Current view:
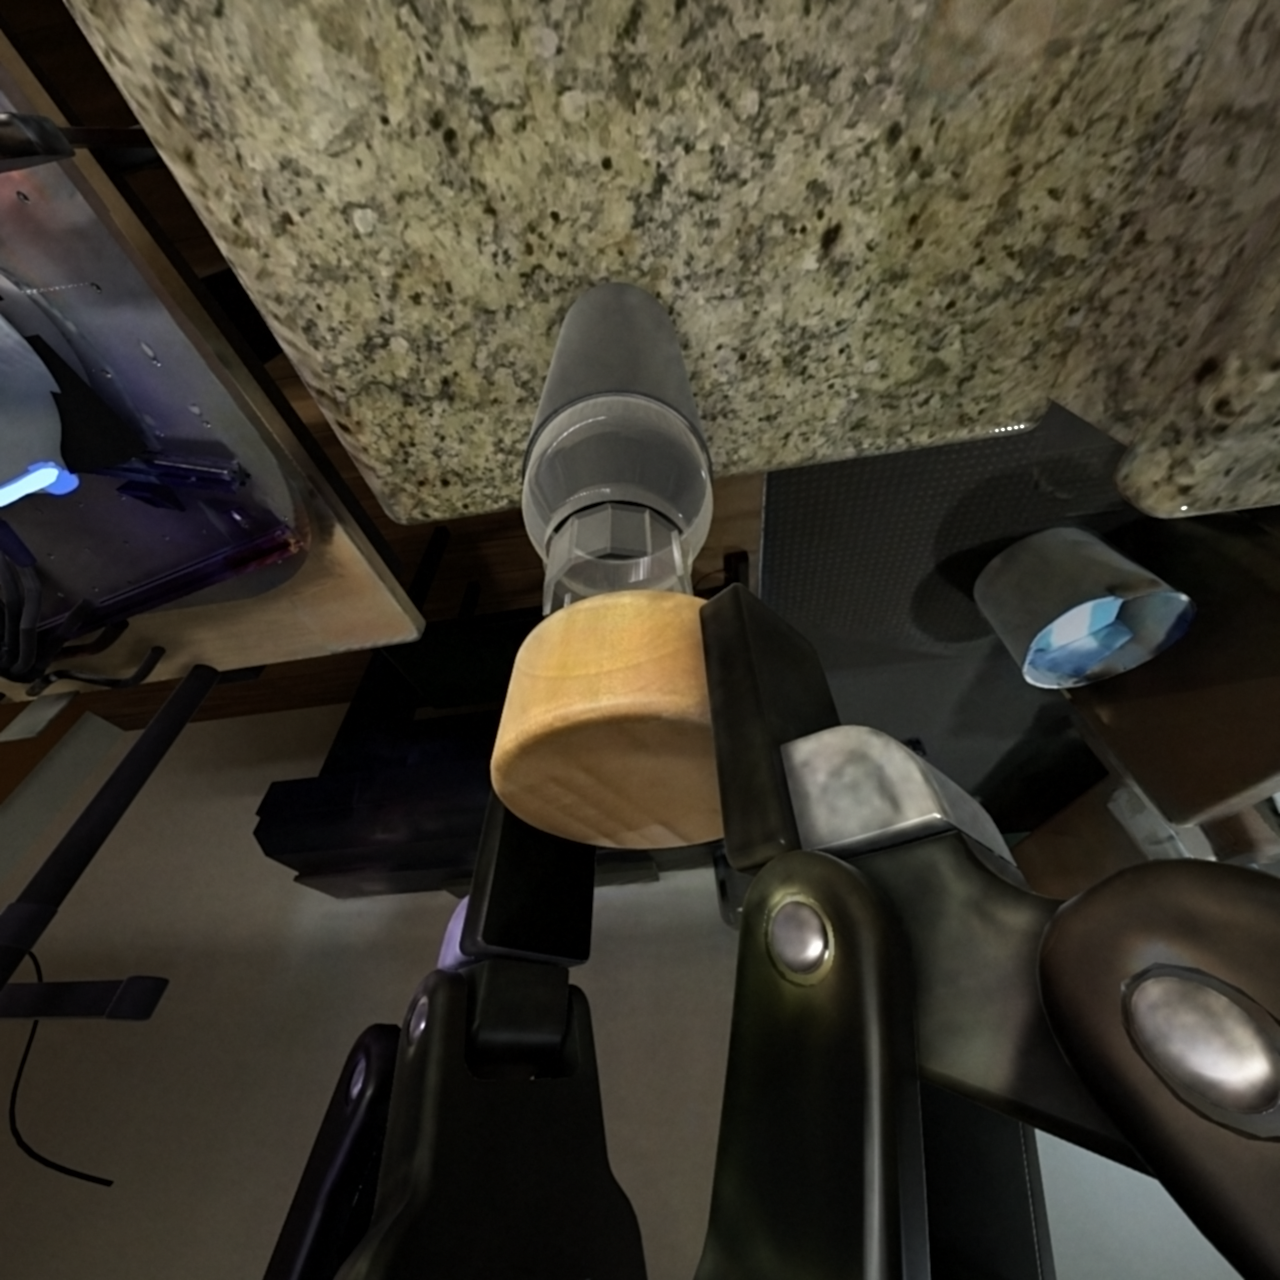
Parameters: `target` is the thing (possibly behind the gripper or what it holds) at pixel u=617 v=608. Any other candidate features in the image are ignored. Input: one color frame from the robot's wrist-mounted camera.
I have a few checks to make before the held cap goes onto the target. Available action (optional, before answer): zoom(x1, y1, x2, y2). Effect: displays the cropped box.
zoom(420, 270, 1060, 910)
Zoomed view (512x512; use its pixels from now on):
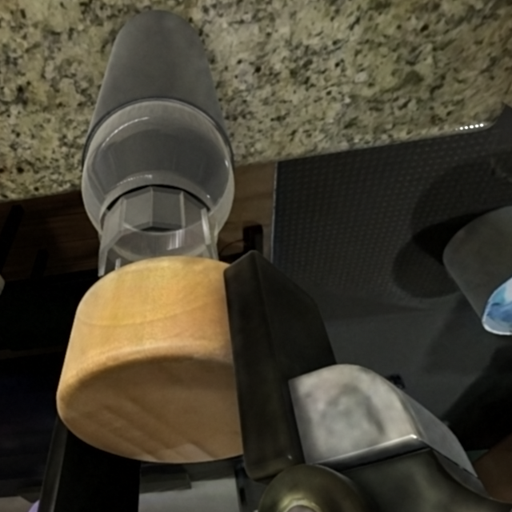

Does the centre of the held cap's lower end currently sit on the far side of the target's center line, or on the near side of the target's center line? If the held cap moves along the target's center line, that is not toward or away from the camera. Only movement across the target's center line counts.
Near side

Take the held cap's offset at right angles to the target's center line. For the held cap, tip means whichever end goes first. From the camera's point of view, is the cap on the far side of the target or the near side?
The near side

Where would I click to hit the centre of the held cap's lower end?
(178, 331)

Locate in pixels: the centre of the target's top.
(158, 270)

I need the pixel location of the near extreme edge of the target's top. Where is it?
(156, 221)

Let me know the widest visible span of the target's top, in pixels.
120

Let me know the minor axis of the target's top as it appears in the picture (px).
88

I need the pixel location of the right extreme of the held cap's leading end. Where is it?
(278, 331)

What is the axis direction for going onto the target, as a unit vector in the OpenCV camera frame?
[-0.03, -0.74, 0.67]

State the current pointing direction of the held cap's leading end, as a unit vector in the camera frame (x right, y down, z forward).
[0.00, -0.72, 0.69]

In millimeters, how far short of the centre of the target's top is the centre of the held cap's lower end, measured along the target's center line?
41.1 mm

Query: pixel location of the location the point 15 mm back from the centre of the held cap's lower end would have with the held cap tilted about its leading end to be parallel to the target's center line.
(180, 386)

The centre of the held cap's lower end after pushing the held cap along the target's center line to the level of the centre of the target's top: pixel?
(173, 228)
